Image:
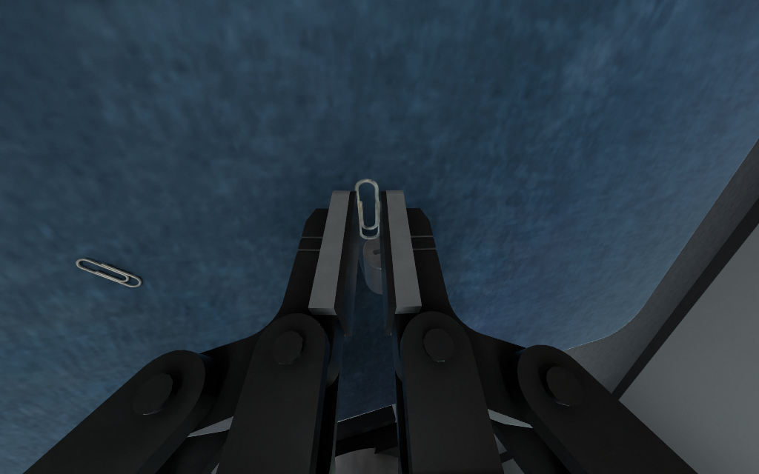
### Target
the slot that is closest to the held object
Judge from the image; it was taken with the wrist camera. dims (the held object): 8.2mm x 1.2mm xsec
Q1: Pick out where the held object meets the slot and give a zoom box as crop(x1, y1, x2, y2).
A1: crop(310, 170, 420, 280)
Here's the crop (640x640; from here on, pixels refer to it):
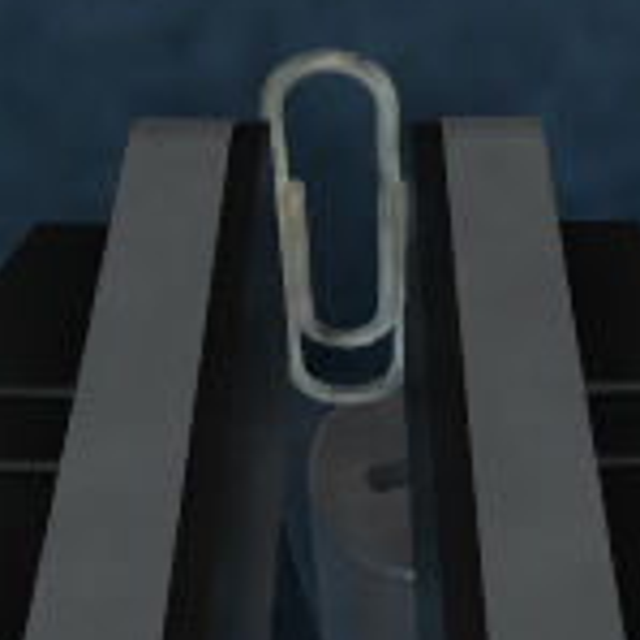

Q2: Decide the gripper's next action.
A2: Twist the held object 15° anticlockwise, as seen from its tail end. Move the held object 5.5 mm to the right and 2.4 mm further from the camera. Then slide it straight in.

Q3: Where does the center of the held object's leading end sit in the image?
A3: (349, 400)

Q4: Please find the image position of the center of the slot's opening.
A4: (427, 466)

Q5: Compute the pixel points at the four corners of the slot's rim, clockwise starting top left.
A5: (362, 468), (481, 438), (492, 464), (371, 495)

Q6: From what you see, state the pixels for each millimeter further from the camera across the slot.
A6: 11.1

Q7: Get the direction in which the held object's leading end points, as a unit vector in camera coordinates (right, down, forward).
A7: [-0.01, 0.61, 0.79]

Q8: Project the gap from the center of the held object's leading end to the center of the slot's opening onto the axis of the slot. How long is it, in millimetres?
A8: 11.7 mm

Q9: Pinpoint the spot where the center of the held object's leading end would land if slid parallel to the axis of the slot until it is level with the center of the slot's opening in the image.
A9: (354, 494)
